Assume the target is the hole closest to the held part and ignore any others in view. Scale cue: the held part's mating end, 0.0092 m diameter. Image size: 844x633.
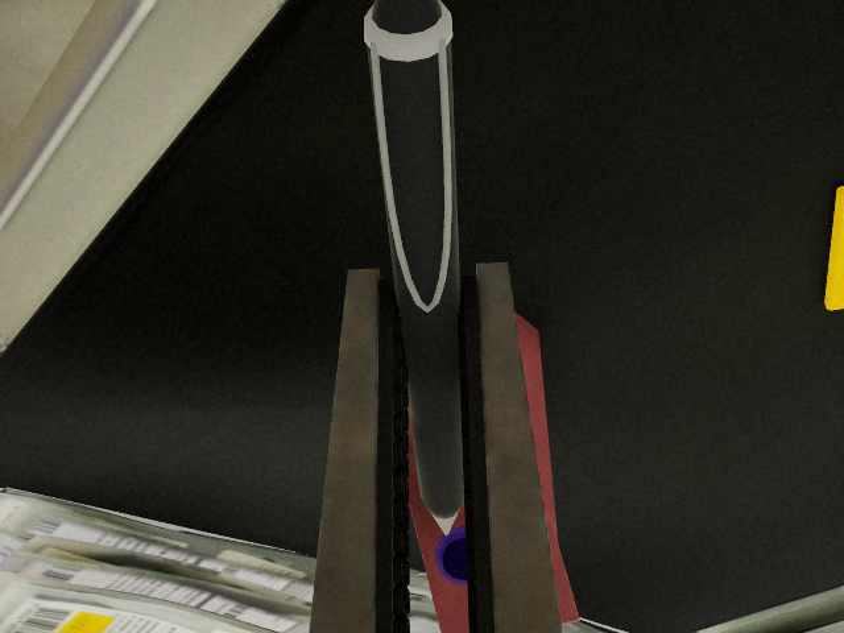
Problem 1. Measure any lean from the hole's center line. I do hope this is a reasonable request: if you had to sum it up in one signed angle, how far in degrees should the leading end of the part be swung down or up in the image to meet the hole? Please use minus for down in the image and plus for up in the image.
+20°
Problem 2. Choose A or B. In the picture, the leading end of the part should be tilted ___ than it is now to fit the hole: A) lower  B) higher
B
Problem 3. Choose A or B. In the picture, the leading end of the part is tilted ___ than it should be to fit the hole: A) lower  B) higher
A
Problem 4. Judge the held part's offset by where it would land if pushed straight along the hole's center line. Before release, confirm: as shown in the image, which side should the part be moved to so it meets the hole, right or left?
Right
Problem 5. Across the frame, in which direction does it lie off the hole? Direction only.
left
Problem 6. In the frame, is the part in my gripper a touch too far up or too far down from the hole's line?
up
